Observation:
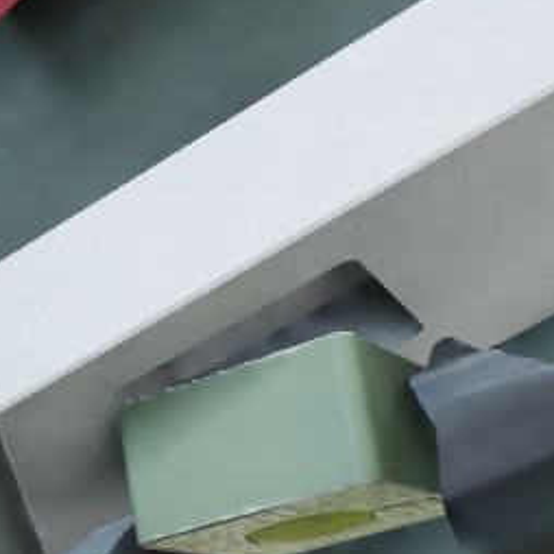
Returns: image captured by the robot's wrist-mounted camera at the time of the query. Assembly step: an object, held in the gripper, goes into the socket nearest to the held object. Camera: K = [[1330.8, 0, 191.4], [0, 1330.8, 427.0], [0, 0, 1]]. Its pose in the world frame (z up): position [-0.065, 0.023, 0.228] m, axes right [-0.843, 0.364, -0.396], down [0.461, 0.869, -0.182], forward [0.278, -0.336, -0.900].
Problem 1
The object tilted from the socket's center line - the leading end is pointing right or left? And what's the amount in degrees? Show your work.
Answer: Leading end at [286, 391]
20 mm back along its center line: [310, 522]
If it were straight, that would be at [340, 511]
The difference has a component of 31.7 px left
At about 6.97 px/mm, that's 31.7 / 6.97 = 4.5 mm
Its back end leans asin(4.5 / 20) = 13° that way, so its leading end points right
Answer: 13 degrees right

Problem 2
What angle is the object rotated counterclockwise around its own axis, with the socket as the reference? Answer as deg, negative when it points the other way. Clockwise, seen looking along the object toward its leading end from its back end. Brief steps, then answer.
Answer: Across its leading end, its midline runs from [179, 425] to [403, 354]
Matched to the socket, that would run from [171, 423] to [408, 357]
So it's rolled about 8° counterclockwise
Answer: +8

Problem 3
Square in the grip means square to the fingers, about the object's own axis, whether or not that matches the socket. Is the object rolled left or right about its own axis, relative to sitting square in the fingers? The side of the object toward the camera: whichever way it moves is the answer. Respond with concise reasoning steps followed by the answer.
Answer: Across its leading end, its midline runs from [179, 425] to [403, 354]
Square in the fingers, that would run from [171, 422] to [408, 357]
So it's rolled about 8° left
Answer: left

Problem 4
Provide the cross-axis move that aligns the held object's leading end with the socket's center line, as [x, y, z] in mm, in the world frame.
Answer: [-0.2, 0.0, -0.1]

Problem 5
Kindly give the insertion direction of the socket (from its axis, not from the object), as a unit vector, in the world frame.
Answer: [0.00, -1.00, 0.00]

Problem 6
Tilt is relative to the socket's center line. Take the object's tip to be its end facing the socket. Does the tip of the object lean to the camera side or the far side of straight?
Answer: It leans to the camera side, by 3°.

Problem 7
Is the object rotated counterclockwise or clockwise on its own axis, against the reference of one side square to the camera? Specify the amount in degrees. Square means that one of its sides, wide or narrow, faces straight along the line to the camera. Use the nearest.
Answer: 25 degrees counterclockwise

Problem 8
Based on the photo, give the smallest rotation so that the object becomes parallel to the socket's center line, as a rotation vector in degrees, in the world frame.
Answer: [0, 0, 14]

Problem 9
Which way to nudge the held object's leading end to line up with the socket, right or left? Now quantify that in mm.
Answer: 0.3 mm right

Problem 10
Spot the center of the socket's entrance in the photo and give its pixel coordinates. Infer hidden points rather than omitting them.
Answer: [274, 361]

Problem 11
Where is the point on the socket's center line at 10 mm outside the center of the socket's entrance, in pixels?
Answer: [300, 419]

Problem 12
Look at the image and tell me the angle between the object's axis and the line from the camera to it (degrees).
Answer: 74

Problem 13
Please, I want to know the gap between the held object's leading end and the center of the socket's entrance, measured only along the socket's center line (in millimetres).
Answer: 5.0

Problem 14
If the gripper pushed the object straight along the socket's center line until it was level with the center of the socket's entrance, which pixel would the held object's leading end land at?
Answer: [273, 362]

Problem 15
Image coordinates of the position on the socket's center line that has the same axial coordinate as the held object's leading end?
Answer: [287, 390]

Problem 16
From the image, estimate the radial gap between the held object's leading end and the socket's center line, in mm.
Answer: 0.3
